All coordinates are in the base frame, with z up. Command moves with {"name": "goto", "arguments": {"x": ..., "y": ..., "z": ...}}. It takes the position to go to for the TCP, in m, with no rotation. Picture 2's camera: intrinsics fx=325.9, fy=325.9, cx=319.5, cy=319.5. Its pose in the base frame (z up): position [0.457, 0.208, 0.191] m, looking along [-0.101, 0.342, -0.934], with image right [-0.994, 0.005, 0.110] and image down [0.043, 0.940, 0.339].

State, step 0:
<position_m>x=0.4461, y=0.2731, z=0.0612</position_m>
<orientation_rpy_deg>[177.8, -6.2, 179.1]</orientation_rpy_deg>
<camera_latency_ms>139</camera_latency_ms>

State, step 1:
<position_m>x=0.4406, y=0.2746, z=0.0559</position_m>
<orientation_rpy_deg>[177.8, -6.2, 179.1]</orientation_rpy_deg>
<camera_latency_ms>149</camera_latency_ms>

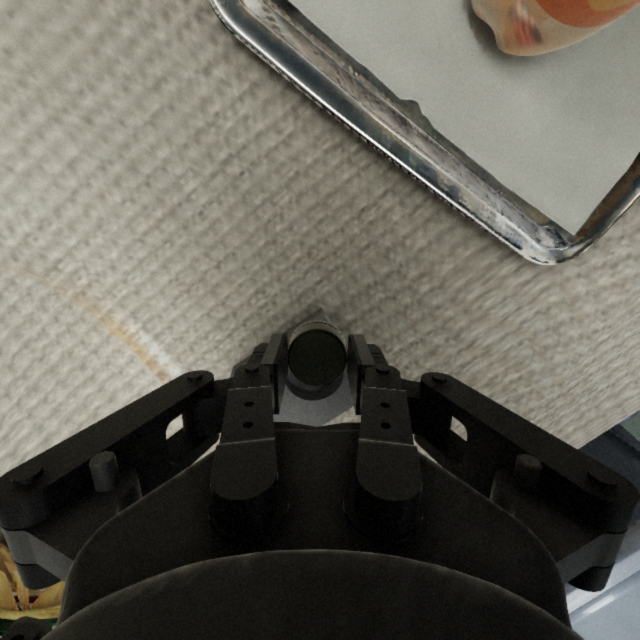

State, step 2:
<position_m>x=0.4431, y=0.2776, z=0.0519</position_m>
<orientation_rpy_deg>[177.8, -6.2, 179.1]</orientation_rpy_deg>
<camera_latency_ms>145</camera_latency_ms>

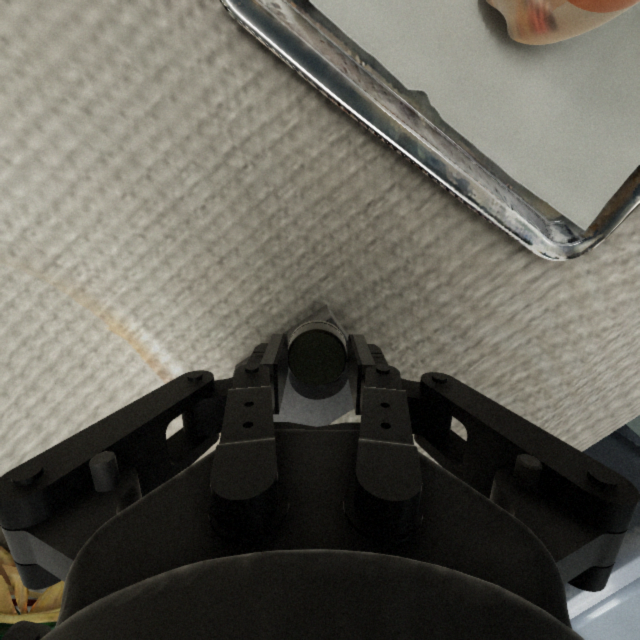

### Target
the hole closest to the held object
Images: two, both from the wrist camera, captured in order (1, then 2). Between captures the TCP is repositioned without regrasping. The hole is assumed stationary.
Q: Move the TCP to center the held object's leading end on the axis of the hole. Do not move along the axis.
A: {"name": "goto", "arguments": {"x": 0.4416, "y": 0.2967, "z": 0.0519}}

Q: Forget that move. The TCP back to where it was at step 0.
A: {"name": "goto", "arguments": {"x": 0.4461, "y": 0.2731, "z": 0.0612}}

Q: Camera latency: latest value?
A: 145 ms
